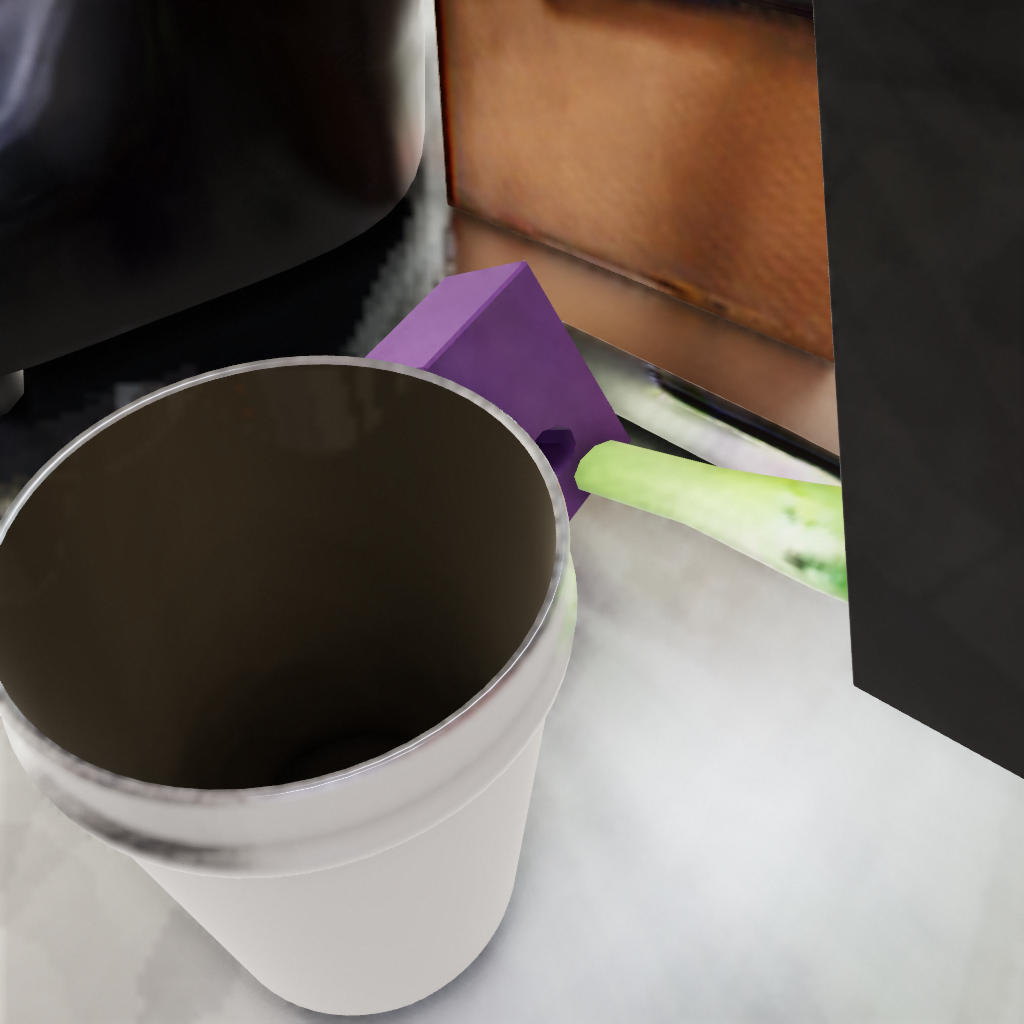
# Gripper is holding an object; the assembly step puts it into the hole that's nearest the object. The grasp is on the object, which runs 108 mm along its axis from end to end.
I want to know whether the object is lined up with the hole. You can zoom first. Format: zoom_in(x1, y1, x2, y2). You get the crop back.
zoom_in(430, 170, 820, 560)
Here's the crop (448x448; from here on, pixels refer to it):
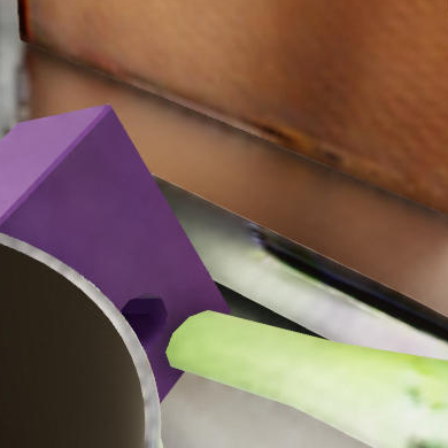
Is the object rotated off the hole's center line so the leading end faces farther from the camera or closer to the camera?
Farther
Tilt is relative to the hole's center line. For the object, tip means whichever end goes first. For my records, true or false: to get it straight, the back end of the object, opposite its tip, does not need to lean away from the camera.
False
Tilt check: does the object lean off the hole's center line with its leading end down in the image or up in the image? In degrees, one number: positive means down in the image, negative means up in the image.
-9.3
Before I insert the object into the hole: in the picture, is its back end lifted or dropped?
Dropped
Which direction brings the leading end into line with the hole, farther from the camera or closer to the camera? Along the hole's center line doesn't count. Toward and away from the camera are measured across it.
Closer
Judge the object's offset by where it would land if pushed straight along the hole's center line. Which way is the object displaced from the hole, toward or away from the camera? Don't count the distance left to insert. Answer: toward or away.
away
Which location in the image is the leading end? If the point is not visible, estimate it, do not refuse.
(188, 337)
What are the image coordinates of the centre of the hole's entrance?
(139, 325)
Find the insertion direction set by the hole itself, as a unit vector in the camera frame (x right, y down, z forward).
[-0.66, -0.06, 0.75]
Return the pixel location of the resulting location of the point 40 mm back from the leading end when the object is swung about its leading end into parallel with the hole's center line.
(423, 344)
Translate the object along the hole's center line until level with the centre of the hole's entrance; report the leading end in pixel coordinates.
(170, 337)
